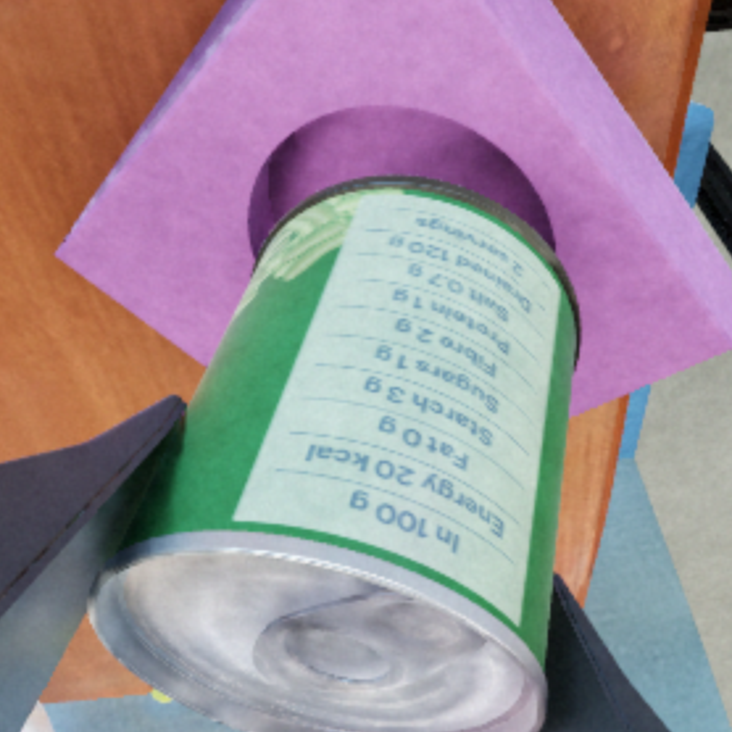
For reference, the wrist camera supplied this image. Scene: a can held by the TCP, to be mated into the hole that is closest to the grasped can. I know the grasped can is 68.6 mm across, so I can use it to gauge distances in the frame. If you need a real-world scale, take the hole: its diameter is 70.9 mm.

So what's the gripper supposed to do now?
Swing the can's rear end 2 degrees away from the camera, pivoting on its leading end. Shift the can 7 mm left and 4 mm away from the camera. Then guide it straight in.
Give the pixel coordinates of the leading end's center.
[412, 332]
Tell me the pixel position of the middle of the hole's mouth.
[398, 262]
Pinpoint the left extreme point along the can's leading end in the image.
[252, 282]
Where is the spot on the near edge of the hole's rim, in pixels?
[436, 114]
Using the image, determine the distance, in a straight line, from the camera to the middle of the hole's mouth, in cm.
18.5 cm
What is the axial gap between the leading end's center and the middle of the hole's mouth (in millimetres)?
24
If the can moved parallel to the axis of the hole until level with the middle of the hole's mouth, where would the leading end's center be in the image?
[432, 257]
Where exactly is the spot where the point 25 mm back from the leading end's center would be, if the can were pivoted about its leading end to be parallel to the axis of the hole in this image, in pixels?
[388, 422]
